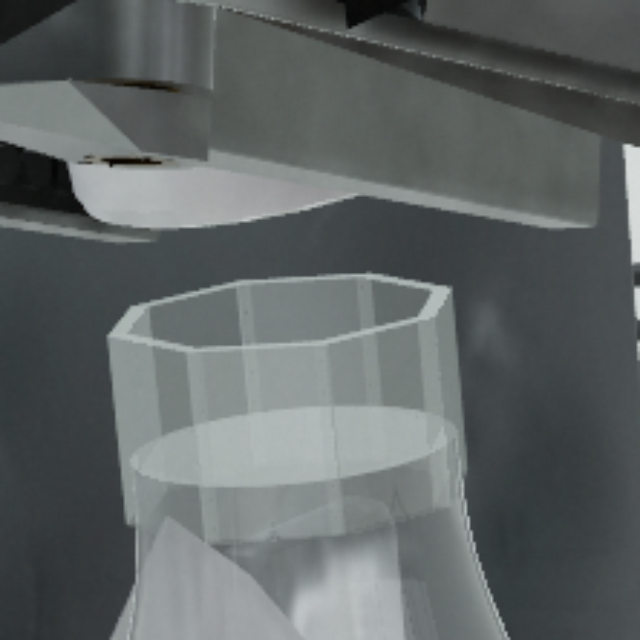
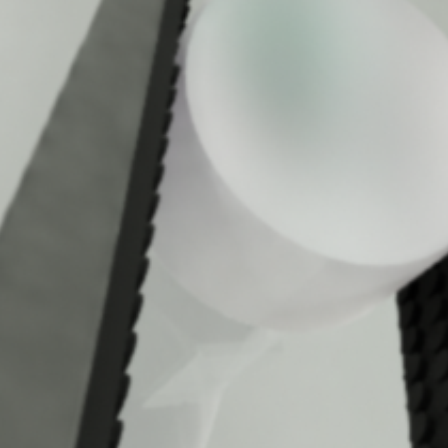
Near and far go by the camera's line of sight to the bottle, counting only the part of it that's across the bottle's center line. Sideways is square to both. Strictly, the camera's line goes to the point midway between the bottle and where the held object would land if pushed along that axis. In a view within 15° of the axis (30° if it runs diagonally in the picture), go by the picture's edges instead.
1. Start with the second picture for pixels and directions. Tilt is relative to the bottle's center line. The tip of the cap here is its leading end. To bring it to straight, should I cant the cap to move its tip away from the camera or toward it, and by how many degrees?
Tip toward the camera, 8°
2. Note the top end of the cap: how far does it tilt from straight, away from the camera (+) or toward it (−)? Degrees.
-8°
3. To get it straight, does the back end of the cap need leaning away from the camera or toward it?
Away from the camera
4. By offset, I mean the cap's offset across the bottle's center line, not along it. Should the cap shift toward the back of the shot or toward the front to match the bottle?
Toward the front
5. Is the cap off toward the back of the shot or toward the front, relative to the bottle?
Toward the back
